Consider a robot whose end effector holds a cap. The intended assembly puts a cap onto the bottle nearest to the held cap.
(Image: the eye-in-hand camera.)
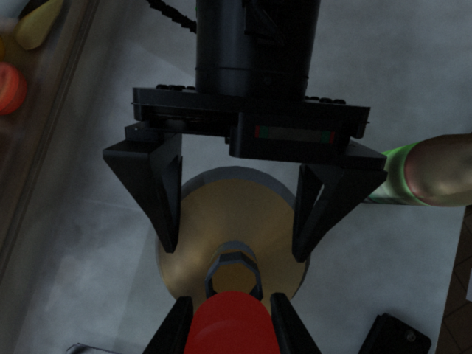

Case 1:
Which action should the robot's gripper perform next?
Swing the cap's tail end 5° to the near side, pivoting on its leading end. Move the cap 11.0 mm to the near side. Then slide it straight on.
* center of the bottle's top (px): (233, 289)
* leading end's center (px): (231, 329)
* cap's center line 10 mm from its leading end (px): (231, 347)
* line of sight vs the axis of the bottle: 20°
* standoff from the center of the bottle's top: 10.8 mm
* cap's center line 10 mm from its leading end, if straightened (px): (231, 344)
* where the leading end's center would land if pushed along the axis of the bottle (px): (231, 315)
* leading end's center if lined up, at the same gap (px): (234, 299)
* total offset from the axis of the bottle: 11.0 mm
